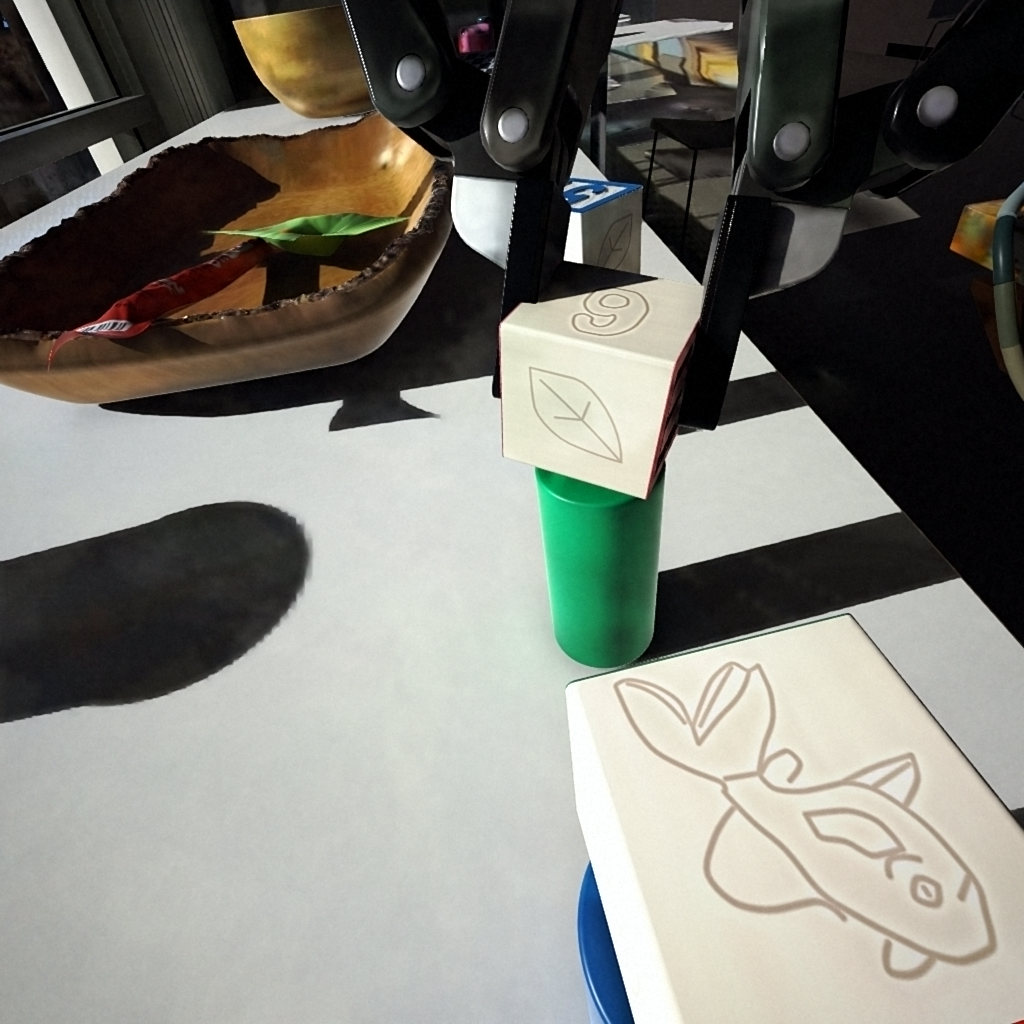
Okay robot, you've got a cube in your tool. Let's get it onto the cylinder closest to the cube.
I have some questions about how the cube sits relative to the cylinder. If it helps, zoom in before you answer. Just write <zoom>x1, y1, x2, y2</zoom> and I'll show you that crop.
<zoom>430, 240, 810, 620</zoom>
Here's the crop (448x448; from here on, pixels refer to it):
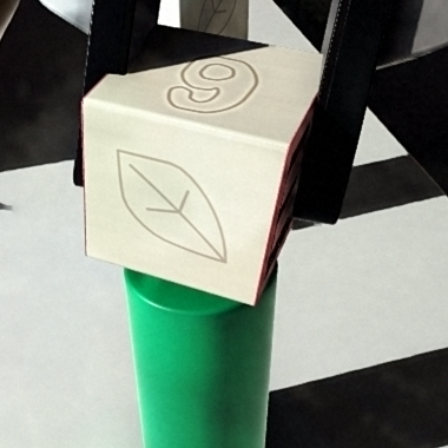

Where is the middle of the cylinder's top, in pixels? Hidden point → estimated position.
(199, 260)

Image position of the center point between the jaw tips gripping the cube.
(206, 199)

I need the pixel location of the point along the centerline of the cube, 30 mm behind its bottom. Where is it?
(216, 76)

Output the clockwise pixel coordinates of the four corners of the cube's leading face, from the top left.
(148, 171), (300, 209), (256, 310), (85, 258)

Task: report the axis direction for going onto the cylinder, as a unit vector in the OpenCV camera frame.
[0.11, 0.74, 0.66]

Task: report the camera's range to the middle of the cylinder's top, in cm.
13.3 cm

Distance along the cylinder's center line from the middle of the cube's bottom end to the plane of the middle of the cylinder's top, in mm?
6.2 mm

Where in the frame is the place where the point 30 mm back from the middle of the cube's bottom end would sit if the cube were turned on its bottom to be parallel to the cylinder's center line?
(193, 71)

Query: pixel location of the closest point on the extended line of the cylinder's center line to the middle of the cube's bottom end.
(199, 233)

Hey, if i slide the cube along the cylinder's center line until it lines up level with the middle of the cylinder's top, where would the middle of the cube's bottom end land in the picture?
(197, 260)

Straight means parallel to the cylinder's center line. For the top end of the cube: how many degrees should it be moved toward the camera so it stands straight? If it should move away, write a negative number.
-4°

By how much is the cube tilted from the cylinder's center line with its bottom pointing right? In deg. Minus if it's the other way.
-6

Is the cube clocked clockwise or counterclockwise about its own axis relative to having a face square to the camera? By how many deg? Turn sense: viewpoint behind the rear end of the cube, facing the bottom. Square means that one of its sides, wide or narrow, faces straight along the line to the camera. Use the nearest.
Clockwise, 15 degrees

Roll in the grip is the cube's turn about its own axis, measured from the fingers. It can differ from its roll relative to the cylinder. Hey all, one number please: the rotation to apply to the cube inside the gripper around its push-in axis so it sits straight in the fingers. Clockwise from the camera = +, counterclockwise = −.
-10°

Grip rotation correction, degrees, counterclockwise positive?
+10°

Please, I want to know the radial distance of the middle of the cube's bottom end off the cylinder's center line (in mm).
0.5 mm
